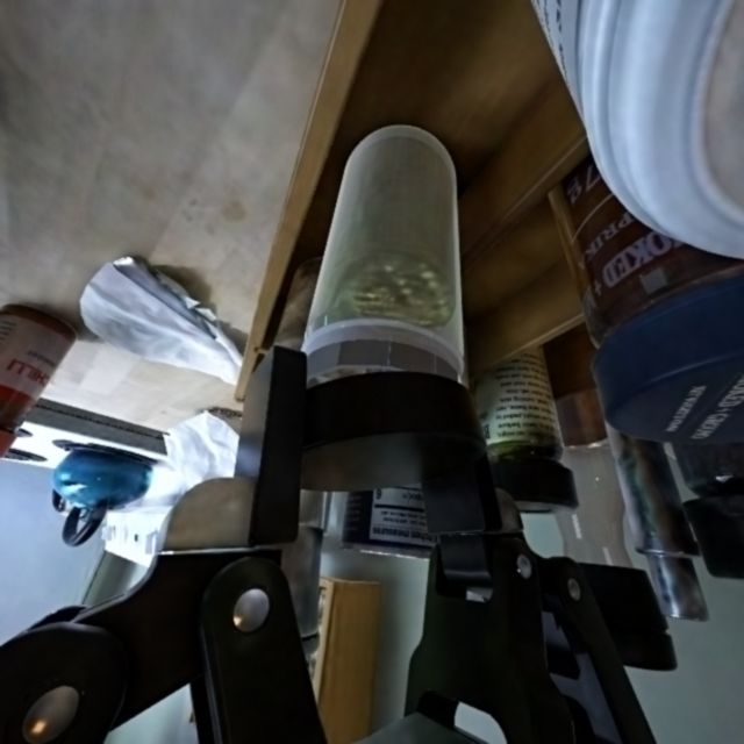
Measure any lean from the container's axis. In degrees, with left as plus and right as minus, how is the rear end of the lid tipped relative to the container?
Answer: -12°
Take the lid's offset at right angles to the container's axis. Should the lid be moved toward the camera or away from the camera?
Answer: away from the camera
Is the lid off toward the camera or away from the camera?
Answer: toward the camera
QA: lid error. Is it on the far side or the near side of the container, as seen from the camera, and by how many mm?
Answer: Near side, 3.6 mm
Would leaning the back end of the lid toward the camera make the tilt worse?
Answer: Yes
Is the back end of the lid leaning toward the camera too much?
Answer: Yes
